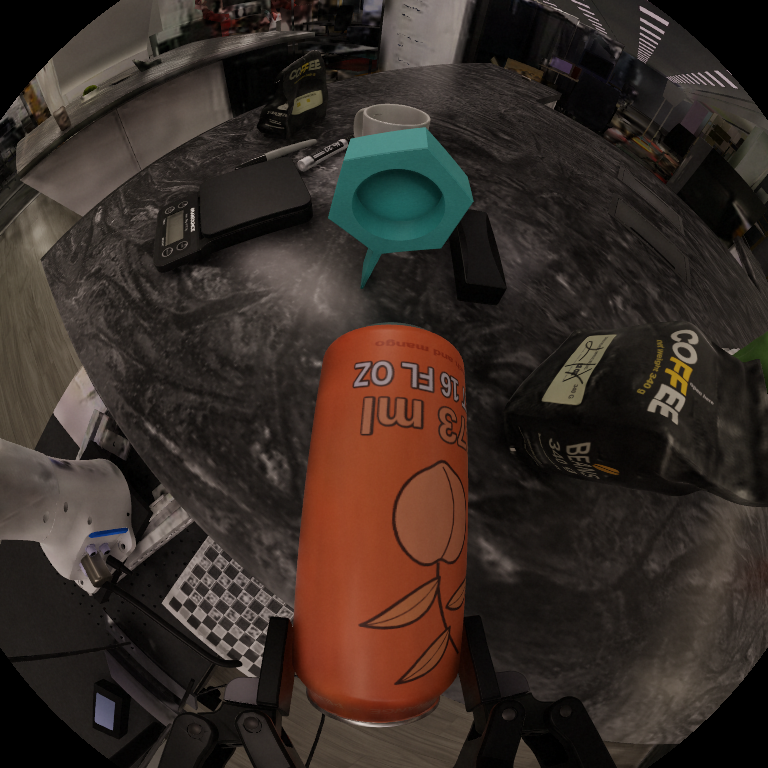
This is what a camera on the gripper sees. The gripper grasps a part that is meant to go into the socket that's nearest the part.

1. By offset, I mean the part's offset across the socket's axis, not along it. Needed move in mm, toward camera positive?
-6.1 mm
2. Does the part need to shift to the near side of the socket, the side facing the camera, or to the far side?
far
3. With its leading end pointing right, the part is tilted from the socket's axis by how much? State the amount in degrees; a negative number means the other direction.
0
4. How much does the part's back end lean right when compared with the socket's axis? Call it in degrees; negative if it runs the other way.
0
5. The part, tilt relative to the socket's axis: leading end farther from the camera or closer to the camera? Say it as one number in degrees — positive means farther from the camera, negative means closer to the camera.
4
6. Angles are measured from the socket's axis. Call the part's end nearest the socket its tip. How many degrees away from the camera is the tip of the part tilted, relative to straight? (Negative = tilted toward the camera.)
4°
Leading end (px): (394, 352)
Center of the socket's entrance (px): (398, 207)
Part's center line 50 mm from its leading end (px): (388, 454)
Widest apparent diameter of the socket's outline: 94 px
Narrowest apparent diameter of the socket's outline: 71 px
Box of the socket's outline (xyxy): [351, 169, 445, 240]
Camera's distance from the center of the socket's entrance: 24.1 cm
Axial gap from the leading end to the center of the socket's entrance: 121.6 mm
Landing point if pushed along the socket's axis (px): (399, 201)
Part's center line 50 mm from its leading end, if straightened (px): (389, 456)
